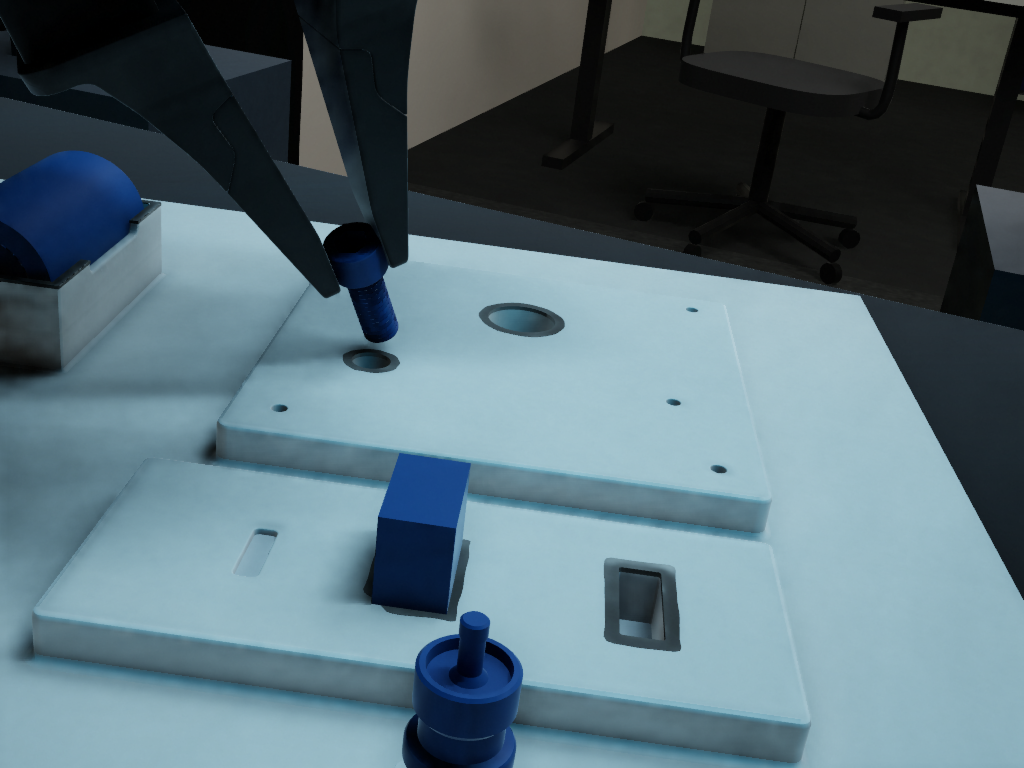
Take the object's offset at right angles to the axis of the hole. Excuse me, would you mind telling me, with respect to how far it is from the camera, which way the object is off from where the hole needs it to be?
Too far from the camera
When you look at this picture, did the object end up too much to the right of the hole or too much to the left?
right
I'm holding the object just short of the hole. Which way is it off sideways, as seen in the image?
Right.
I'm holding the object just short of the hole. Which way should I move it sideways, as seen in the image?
Left.
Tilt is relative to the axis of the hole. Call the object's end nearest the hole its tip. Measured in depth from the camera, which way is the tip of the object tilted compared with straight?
Away from the camera
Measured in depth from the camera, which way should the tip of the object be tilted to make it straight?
Toward the camera
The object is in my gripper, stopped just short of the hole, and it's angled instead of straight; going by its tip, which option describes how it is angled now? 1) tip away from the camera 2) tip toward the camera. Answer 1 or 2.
1
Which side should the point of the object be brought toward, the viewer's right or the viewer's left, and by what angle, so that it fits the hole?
The viewer's left, 16°
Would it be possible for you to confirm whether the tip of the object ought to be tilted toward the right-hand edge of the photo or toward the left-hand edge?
It ought to be tilted toward the left-hand edge.
